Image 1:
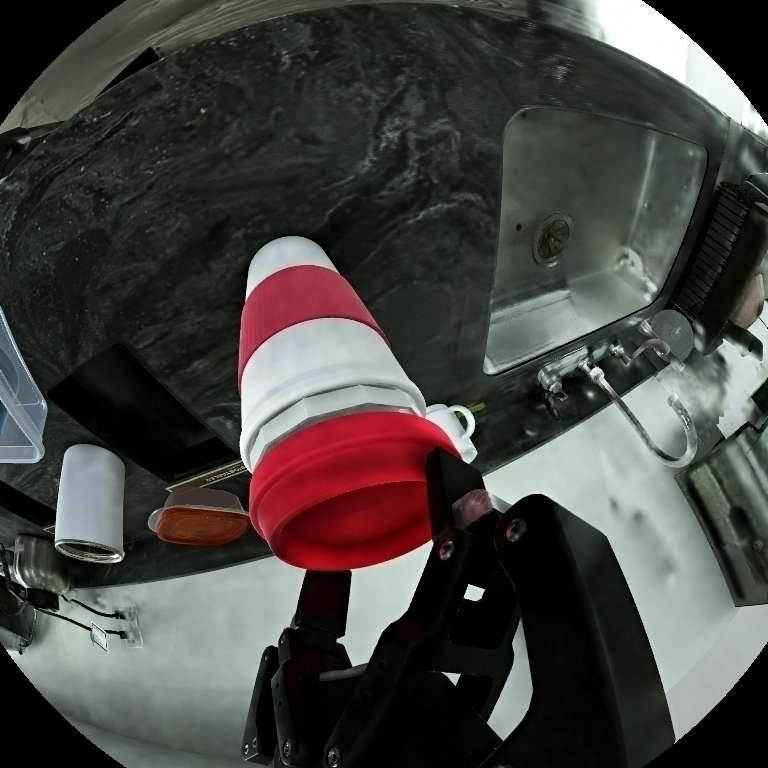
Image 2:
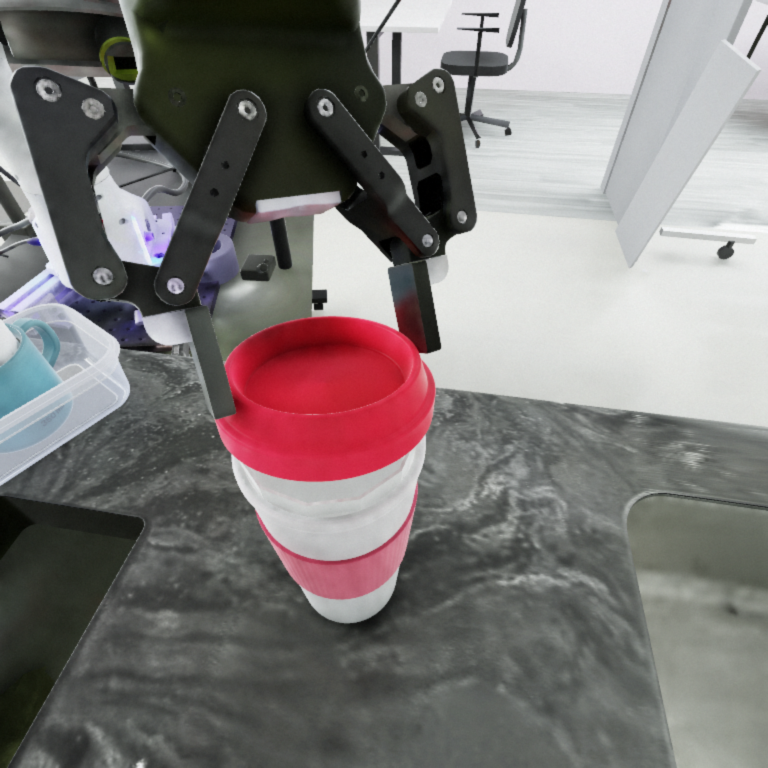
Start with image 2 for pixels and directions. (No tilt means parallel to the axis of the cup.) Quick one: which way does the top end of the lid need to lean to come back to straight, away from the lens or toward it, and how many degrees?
Toward the lens, 11°
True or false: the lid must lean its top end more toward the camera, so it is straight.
True
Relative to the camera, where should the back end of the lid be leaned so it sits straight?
Toward the camera
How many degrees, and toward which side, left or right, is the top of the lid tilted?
3 degrees, right
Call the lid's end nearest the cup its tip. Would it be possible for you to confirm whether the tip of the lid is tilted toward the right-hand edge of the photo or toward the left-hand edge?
It is tilted toward the left-hand edge.
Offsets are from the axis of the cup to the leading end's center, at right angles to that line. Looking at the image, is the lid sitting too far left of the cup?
No
